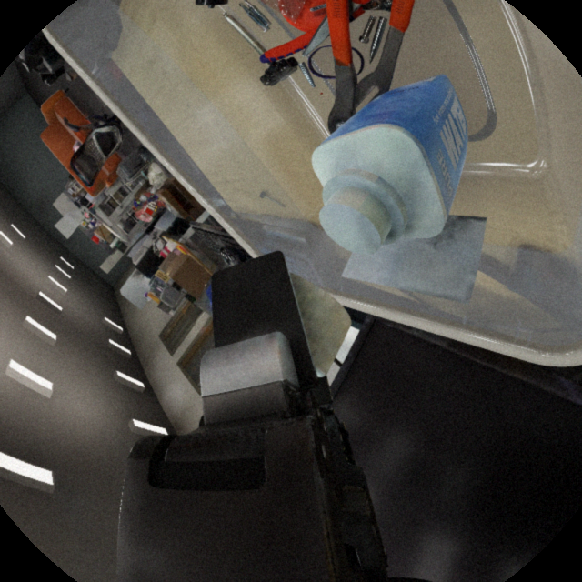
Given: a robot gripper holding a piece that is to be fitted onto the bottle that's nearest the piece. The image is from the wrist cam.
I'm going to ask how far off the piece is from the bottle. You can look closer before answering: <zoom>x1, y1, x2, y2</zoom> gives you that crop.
<zoom>210, 140, 440, 370</zoom>
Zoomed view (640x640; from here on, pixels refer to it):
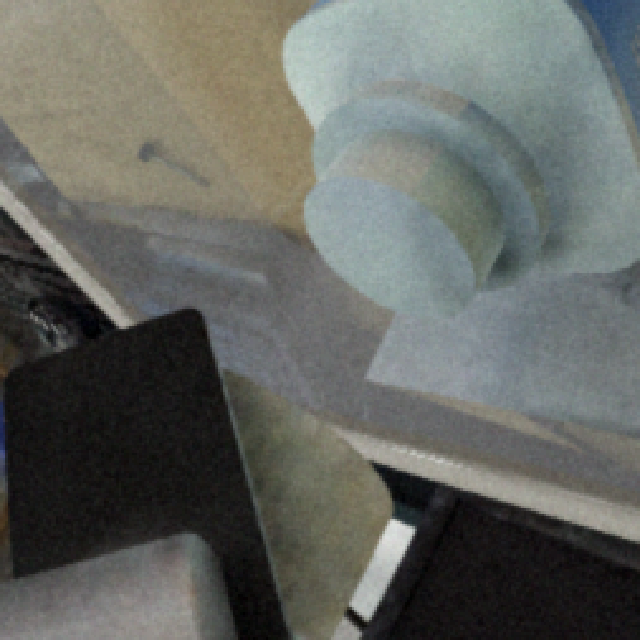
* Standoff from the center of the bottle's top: 35 mm
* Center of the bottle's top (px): (386, 252)
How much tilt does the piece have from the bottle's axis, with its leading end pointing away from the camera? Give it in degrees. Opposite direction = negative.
4
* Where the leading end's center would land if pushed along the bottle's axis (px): (380, 256)
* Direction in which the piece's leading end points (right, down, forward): [0.47, -0.82, 0.33]
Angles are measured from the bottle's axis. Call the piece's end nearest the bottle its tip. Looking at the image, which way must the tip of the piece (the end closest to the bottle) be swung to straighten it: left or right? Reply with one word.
right
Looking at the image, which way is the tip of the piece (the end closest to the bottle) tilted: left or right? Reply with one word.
left
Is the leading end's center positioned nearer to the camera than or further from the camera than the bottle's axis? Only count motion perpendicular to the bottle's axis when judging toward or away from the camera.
Further
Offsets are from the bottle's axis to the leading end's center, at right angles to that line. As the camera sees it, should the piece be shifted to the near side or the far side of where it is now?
the near side
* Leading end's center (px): (246, 446)
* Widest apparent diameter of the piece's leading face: 321 px
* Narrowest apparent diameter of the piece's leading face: 104 px
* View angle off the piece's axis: 72°
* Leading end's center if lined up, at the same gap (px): (250, 446)
